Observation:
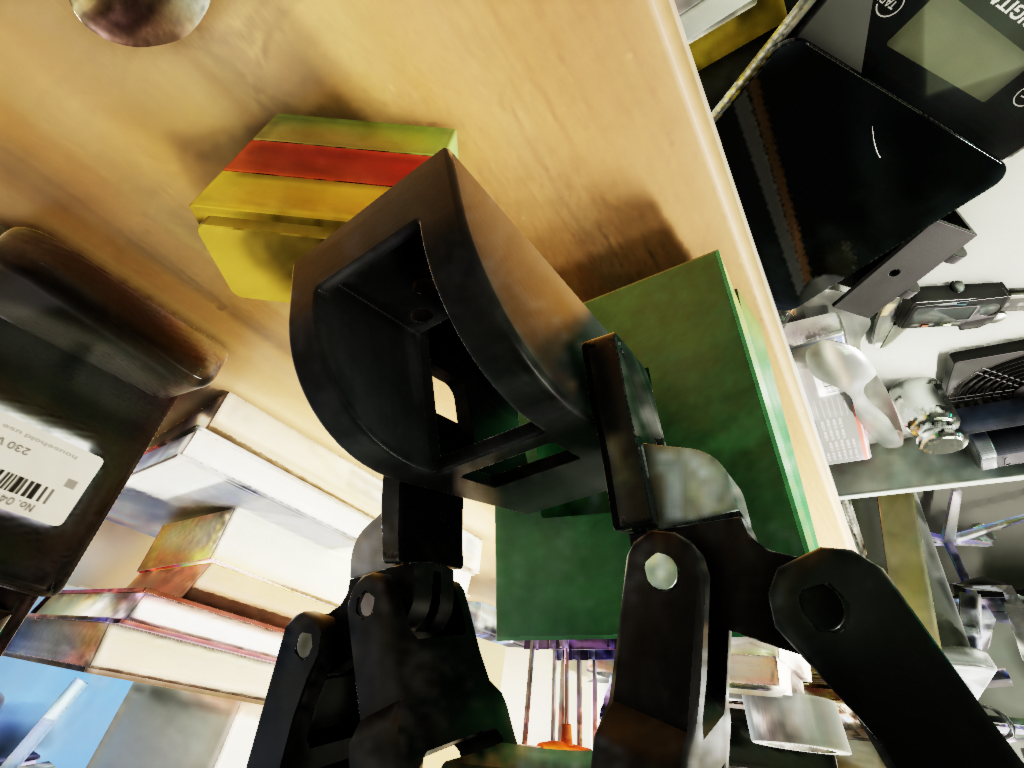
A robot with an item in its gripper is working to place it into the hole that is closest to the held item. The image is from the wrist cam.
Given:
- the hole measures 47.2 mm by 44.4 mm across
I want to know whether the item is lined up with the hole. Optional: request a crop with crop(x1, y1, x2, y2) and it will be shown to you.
crop(250, 230, 720, 700)
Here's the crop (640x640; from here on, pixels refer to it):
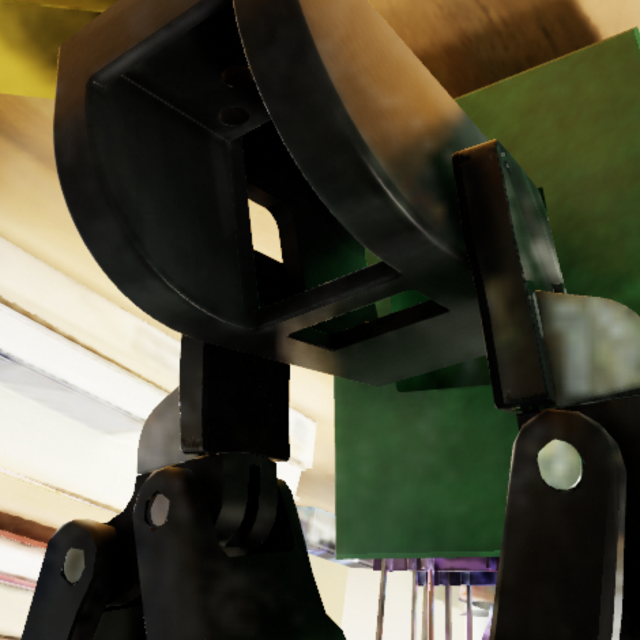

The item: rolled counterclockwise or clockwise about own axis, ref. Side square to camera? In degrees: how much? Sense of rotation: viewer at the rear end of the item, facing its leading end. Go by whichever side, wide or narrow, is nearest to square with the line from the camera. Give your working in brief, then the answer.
Across its leading end, its midline runs from (358, 306) to (528, 231)
Square to the camera, that would run from (383, 351) to (493, 191)
So it's rolled about 36° clockwise
Answer: 36° clockwise

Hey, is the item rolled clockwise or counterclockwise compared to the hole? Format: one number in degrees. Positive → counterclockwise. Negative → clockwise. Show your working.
Across its leading end, its midline runs from (358, 306) to (528, 231)
Matched to the hole, that would run from (357, 291) to (533, 247)
So it's rolled about 10° counterclockwise
Answer: 10

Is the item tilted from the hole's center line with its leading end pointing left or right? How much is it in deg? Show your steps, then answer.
Leading end at (438, 271)
50 mm back along its center line: (305, 179)
If it were straight, that would be at (301, 182)
The difference has a component of 4.3 px right
At about 5.03 px/mm, that's 4.3 / 5.03 = 0.9 mm
Its rear end leans asin(0.9 / 50) = 1° that way, so its leading end points left
Answer: 1° left

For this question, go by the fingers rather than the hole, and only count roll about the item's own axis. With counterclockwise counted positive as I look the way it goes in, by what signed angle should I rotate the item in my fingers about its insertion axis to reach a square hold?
-9°

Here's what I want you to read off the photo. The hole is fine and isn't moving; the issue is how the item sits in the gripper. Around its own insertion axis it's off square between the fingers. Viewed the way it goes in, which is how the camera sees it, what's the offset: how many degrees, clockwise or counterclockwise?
9 degrees counterclockwise
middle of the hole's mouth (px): (469, 294)
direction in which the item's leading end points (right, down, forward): [0.54, 0.38, 0.75]
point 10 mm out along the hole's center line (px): (451, 282)

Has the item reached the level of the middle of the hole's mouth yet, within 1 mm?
no
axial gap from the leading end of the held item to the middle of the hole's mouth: 17.7 mm
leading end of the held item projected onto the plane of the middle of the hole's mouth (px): (471, 292)
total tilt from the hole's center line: 1°
